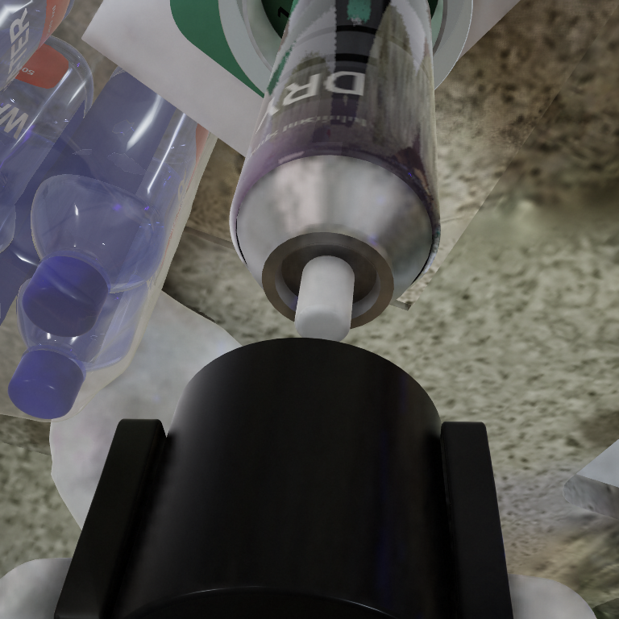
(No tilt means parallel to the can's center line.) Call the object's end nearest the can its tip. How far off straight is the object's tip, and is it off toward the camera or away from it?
7°, away from the camera
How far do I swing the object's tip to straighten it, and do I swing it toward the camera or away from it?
7°, toward the camera
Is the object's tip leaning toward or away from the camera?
It's leaning away from the camera.
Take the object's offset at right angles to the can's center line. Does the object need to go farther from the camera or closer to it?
Closer to the camera, by 5.0 mm.
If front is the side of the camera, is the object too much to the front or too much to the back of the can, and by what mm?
Too much to the back, 5.0 mm.
